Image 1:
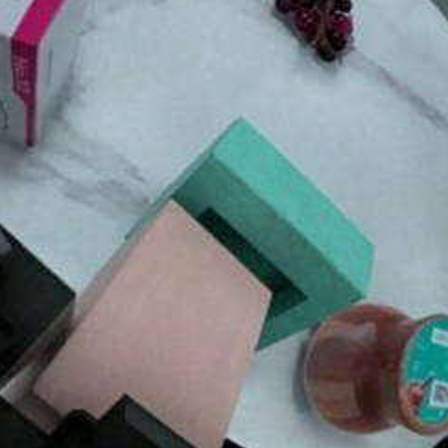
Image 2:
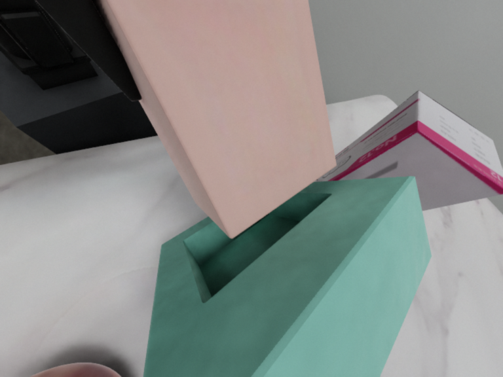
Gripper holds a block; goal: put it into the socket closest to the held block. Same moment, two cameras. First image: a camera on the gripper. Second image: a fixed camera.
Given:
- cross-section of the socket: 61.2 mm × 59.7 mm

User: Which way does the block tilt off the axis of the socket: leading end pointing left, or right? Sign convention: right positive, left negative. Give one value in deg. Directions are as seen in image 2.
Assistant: -3
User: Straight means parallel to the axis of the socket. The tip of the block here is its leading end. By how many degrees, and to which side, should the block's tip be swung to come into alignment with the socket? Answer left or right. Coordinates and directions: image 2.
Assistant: 3 degrees, right
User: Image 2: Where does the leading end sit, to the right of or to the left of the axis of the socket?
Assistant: right
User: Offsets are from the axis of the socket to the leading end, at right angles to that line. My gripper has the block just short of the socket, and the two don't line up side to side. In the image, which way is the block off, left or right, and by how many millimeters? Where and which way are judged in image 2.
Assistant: Right, 13 mm
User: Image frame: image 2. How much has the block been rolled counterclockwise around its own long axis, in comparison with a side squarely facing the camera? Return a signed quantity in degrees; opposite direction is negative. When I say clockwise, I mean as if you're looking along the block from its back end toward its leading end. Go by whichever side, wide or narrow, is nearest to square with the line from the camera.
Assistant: 27
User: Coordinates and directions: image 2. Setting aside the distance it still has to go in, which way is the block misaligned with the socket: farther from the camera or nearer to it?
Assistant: Farther
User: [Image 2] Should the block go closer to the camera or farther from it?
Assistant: Closer
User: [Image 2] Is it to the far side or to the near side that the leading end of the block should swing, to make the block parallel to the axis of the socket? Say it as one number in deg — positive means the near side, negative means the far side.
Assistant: 7
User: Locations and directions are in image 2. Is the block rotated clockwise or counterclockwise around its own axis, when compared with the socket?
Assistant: clockwise
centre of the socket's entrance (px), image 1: (221, 282)
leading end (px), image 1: (182, 279)
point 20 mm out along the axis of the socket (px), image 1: (205, 312)
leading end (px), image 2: (256, 187)
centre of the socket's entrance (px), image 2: (245, 221)
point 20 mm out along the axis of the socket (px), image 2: (227, 186)
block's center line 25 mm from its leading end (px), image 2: (239, 144)
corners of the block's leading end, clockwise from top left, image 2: (195, 203), (266, 166), (337, 166), (230, 242)
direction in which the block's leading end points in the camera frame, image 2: [0.35, 0.88, 0.33]
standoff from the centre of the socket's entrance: 11 mm
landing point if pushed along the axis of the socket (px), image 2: (263, 205)
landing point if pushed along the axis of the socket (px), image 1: (192, 264)
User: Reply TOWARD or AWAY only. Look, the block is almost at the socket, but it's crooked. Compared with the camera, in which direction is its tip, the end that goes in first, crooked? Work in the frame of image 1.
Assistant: AWAY
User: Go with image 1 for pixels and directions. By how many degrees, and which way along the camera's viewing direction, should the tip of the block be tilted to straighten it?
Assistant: 8° toward the camera
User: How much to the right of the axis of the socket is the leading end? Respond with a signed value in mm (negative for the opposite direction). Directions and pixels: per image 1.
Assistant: -16
